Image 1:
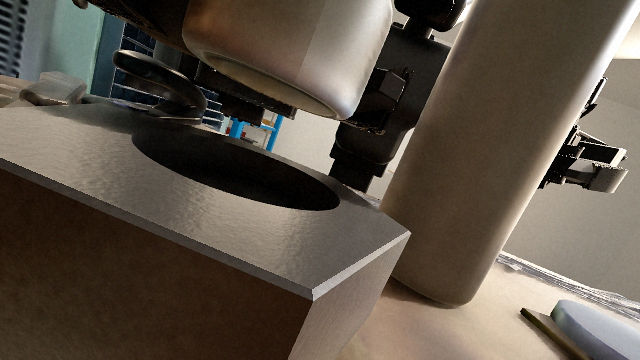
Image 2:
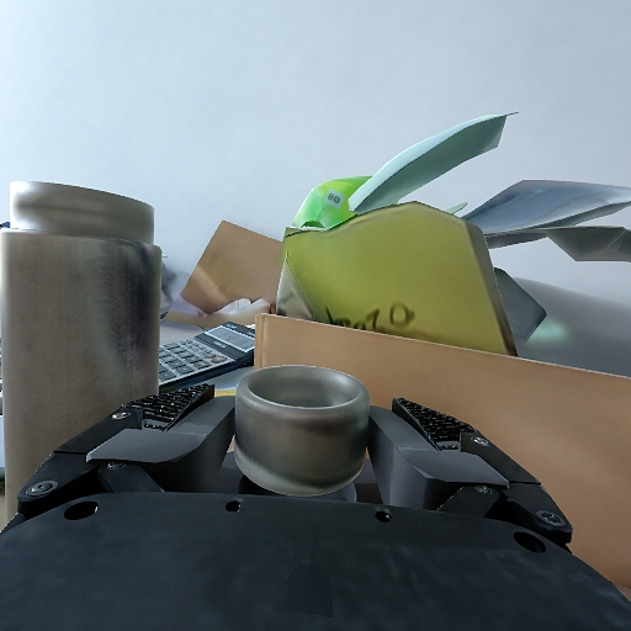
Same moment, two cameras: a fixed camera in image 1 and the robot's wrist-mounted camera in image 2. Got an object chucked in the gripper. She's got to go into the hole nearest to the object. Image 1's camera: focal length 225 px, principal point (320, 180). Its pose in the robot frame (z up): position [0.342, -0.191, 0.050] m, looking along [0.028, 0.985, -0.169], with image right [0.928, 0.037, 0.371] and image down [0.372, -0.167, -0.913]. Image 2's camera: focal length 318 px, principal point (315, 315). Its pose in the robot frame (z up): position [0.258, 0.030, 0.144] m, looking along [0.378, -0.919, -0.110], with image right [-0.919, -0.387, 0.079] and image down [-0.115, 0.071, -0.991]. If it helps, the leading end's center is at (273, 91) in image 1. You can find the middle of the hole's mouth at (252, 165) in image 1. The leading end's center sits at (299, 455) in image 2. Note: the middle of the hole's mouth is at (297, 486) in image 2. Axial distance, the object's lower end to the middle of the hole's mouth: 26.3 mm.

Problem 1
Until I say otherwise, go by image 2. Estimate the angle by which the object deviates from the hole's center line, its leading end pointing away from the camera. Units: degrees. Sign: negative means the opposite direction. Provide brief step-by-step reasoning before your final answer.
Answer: If it were straight, the object would be seen about 60° from end-on
It's seen about 59° from end-on
Its rear end leans 60 - 59 = 1° towards the camera, so its leading end points away from the camera
Final answer: 1

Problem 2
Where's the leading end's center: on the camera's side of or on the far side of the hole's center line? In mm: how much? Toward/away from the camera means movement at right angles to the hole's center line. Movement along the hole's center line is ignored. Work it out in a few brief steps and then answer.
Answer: Image 2: leading end at (299, 455), hole at (297, 486)
Image 1: leading end at (273, 91), hole at (252, 165)
Let g be the gap along the axis, d the offset away from image 2's camera, and s the offset to the right in image 2
s ≈ -0.3 mm
In image 2 it looks 13.2 mm out along the axis: 0.82 g + 0.57 d = 13.2
In image 1 it looks 28.8 mm out along the axis: 0.98 g - 0.21 d - 0.03 s = 28.8
Solving: g = 26.2 mm, d = -14.6 mm
Final answer: camera's side, 14.6 mm
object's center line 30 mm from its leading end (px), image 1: (302, 8)
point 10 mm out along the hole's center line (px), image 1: (261, 137)
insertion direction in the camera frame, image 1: [-0.37, 0.91, 0.17]
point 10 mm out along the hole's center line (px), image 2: (299, 469)
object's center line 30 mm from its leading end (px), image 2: (303, 396)
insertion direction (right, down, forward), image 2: [-0.08, 0.99, 0.11]
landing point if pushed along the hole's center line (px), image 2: (295, 505)
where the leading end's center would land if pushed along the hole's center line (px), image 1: (250, 156)

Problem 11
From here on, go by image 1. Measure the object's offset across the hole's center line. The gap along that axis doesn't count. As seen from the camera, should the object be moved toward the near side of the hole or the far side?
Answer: near

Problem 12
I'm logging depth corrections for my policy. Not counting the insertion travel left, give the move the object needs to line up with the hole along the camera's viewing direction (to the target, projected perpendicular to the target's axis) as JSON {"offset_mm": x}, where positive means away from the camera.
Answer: {"offset_mm": -14.7}

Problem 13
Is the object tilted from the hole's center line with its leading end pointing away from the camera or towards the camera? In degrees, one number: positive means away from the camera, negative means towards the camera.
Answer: -1

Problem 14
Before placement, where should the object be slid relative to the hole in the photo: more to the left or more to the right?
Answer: It should be slid more to the right.

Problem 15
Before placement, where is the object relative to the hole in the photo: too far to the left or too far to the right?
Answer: It's too far to the left.
